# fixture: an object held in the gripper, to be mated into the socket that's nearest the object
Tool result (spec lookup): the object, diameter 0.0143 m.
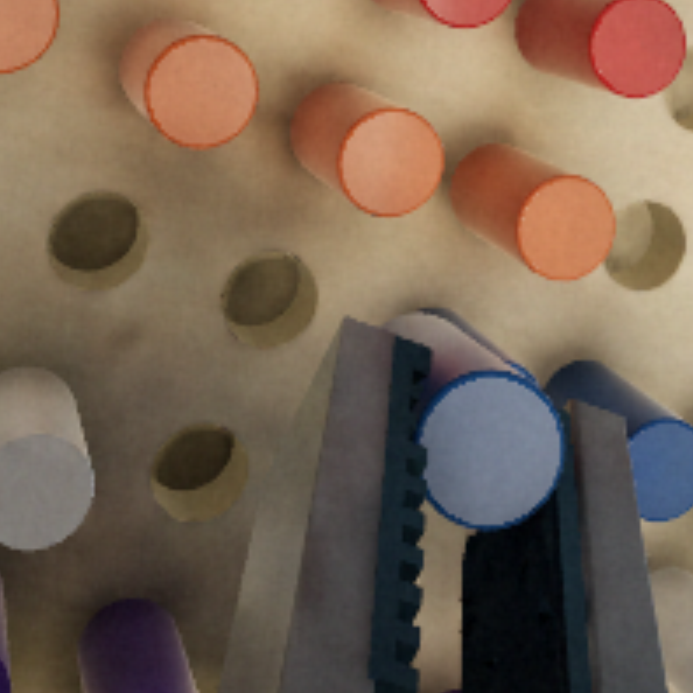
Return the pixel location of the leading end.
(415, 375)
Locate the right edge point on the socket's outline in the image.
(317, 296)
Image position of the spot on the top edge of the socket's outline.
(270, 251)
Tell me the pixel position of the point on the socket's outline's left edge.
(222, 303)
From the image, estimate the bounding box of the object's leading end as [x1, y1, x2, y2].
[354, 312, 475, 438]
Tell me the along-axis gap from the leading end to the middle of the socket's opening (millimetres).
48.5 mm
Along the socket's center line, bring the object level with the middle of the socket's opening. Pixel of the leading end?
(319, 277)
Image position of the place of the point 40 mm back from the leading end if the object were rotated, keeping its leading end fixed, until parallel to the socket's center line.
(540, 502)
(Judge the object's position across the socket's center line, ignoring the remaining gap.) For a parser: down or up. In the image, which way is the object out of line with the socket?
up
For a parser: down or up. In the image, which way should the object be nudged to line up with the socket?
down
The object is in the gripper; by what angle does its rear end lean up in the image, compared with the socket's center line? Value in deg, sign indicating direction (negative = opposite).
7
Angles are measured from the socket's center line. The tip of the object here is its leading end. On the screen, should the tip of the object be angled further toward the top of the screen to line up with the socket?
Yes
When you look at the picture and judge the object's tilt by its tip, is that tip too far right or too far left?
The tip is too far right.
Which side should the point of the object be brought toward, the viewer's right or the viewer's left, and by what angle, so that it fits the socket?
The viewer's left, 7°
